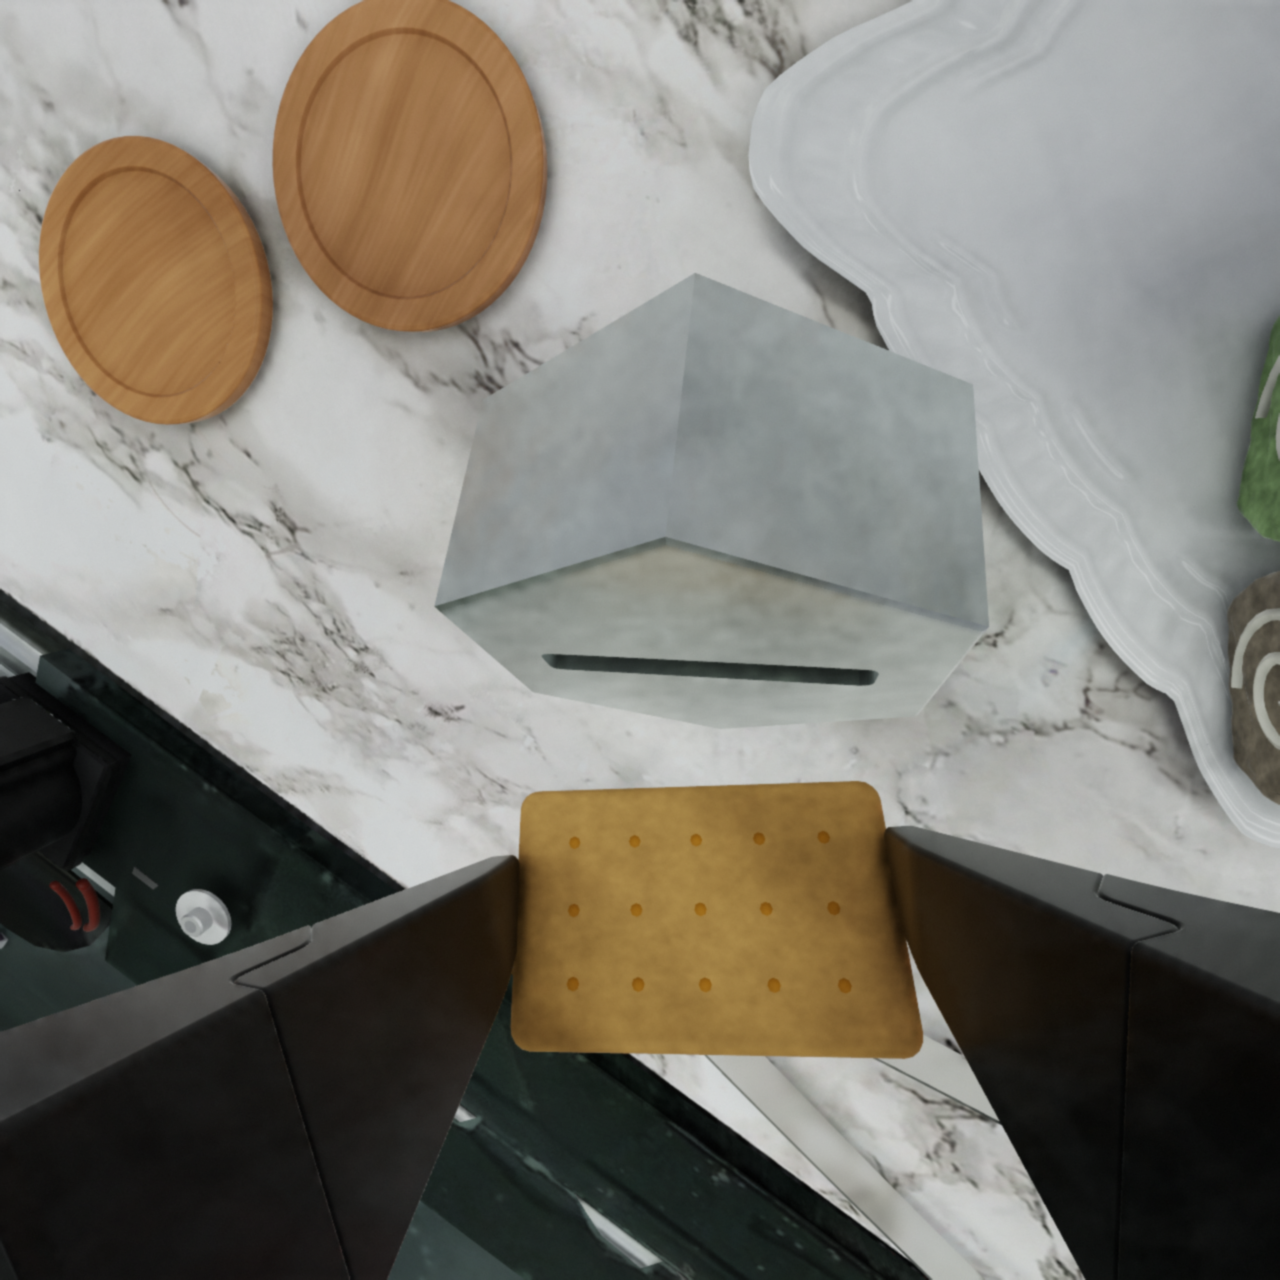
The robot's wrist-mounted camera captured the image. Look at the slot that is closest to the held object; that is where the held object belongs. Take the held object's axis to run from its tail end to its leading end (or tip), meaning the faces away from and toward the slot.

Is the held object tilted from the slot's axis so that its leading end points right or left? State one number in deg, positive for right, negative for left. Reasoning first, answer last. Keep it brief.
Leading end at (694, 789)
30 mm back along its center line: (701, 994)
If it were straight, that would be at (677, 990)
The difference has a component of 24.0 px right
At about 6.8 px/mm, that's 24.0 / 6.8 = 3.5 mm
Its tail end leans asin(3.5 / 30) = 7° that way, so its leading end points left
=> -7
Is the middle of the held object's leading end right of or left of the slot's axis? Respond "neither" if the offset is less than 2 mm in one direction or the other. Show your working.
Leading end at (694, 789), slot at (702, 669)
Gap along the axis ≈ 21.5 mm
Pushed straight in, it lands at (704, 665)
Its miss has a component of 1.9 px right
Scale that way ≈ 5.66 px/mm
Offset = 1.9 / 5.66 = 0.3 mm
=> neither
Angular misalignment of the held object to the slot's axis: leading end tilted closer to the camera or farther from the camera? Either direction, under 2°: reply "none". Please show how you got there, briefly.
If it were straight, the held object would be seen about 82° from end-on
It's seen about 78° from end-on
Its tail end leans 82 - 78 = 4° closer to the camera, so its leading end points farther from the camera
=> Farther
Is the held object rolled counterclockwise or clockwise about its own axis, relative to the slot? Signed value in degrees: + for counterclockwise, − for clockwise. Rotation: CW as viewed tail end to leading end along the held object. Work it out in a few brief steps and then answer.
Across its leading end, its midline runs from (528, 794) to (871, 783)
Matched to the slot, that would run from (530, 795) to (872, 782)
So it's rolled about 2° clockwise
=> -2
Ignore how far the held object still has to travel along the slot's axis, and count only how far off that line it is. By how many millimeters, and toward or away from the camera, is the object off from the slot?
2.5 mm toward the camera.
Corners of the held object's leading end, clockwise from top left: (521, 789), (875, 778), (868, 788), (534, 798)
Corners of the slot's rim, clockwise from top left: (537, 653), (880, 670), (872, 686), (552, 668)
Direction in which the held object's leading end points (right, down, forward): [0.00, -0.91, 0.42]
